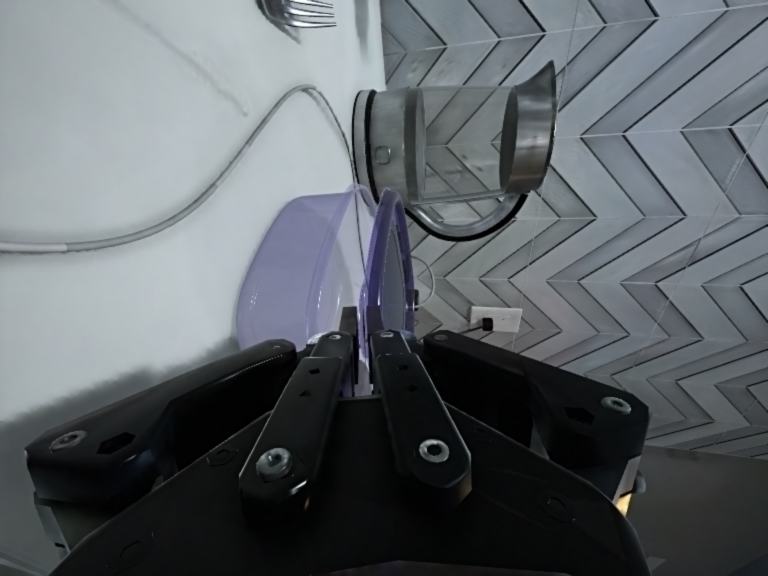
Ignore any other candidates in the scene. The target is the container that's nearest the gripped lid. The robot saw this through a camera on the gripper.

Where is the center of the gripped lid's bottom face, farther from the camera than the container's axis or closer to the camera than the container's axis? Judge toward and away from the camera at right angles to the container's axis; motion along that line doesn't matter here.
Farther

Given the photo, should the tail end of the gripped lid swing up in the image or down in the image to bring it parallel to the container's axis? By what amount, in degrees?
3° down
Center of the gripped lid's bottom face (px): (392, 305)
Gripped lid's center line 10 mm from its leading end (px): (403, 305)
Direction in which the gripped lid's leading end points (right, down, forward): [-0.98, 0.03, 0.20]
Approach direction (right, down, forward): [-0.98, -0.03, 0.22]
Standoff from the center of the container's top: 18.9 mm
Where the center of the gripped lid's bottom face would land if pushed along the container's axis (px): (371, 304)
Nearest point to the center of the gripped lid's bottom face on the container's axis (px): (388, 305)
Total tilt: 3°
